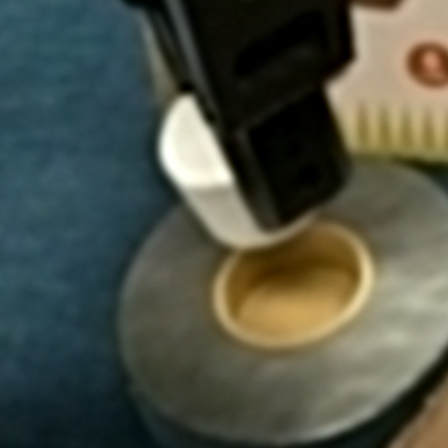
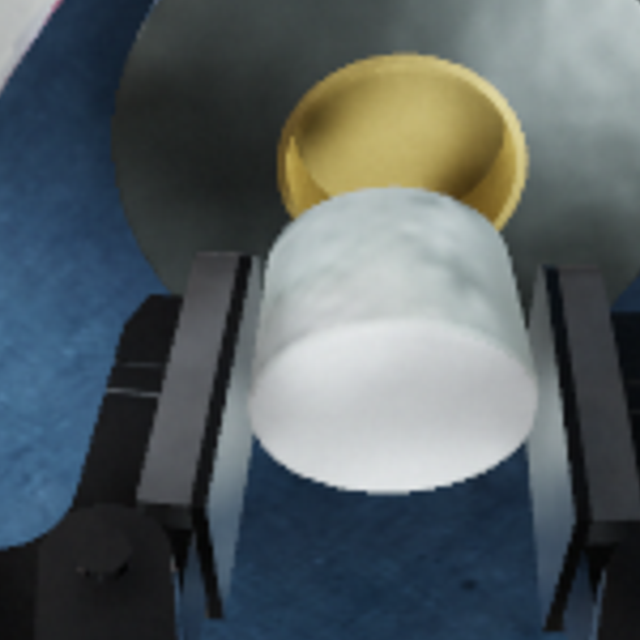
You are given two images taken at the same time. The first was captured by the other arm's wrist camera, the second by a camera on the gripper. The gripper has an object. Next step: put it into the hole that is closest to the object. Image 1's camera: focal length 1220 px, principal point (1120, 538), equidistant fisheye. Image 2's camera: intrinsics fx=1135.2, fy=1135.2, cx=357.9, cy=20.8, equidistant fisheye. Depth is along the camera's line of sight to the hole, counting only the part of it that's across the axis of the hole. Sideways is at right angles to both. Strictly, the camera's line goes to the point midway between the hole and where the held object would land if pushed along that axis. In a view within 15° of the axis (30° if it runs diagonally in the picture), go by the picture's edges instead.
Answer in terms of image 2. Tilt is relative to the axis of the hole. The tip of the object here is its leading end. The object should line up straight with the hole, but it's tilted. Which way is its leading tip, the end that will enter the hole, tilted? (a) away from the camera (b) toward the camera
b
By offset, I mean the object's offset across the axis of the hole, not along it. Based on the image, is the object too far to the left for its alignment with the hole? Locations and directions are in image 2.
Yes
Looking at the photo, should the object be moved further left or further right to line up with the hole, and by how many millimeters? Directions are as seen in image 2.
Further right, 2 mm
